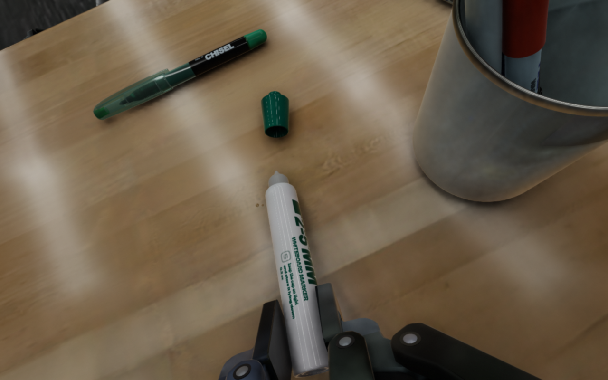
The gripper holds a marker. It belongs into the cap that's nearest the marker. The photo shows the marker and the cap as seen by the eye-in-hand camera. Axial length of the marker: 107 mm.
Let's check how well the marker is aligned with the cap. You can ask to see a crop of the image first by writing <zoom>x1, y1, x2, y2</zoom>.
<zoom>180, 100, 330, 250</zoom>
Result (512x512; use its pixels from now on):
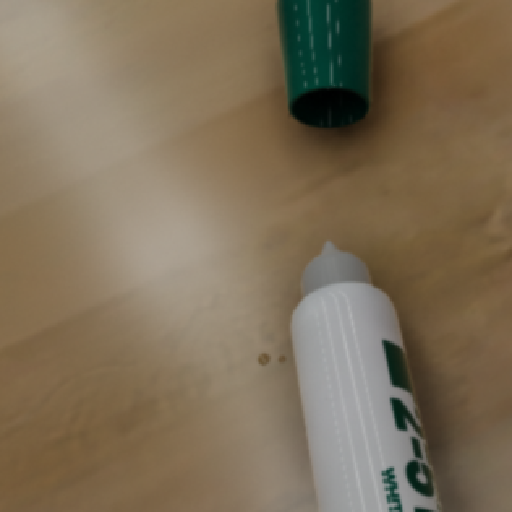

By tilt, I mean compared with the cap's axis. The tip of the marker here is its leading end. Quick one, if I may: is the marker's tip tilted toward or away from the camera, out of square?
Away

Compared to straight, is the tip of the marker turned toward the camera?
No

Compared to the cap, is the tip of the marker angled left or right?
Left.
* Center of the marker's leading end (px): [328, 243]
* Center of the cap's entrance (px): [329, 108]
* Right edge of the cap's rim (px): [367, 106]
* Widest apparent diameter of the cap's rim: 75 px
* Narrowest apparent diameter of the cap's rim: 38 px
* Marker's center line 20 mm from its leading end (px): [346, 335]
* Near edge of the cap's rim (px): [328, 88]
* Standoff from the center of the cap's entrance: 26.3 mm
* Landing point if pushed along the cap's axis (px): [321, 110]
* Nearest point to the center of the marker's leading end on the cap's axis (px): [337, 241]
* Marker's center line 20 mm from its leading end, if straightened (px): [334, 352]
